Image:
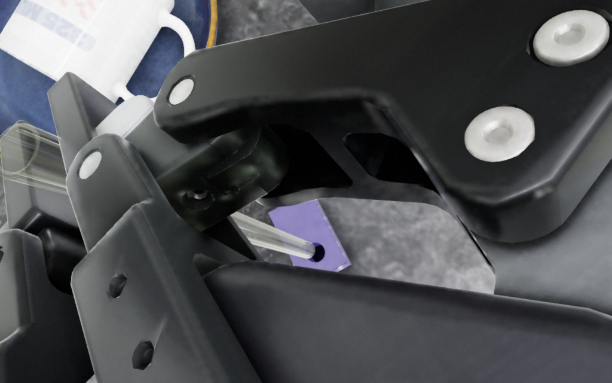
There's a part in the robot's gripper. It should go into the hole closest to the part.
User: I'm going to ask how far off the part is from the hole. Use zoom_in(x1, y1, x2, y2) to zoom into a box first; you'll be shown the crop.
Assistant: zoom_in(260, 200, 360, 300)
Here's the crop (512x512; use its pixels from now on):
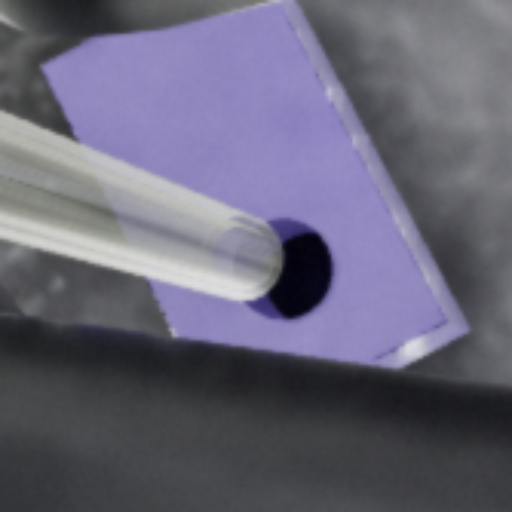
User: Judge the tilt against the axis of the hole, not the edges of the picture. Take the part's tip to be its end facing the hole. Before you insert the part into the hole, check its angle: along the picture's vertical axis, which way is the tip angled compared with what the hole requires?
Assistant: Down
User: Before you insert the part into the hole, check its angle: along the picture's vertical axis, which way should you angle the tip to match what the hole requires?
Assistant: Up
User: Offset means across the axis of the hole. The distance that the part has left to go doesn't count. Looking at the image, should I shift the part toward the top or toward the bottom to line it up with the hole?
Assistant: Shift it toward the bottom of the image.
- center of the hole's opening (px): (282, 269)
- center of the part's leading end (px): (242, 258)
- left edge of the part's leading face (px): (201, 258)
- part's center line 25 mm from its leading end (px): (187, 239)
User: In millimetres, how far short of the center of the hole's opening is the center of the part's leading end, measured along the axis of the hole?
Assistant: Unclear from nearly end-on: probably 0 to 22 mm. A side view would settle it.
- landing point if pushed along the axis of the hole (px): (244, 258)
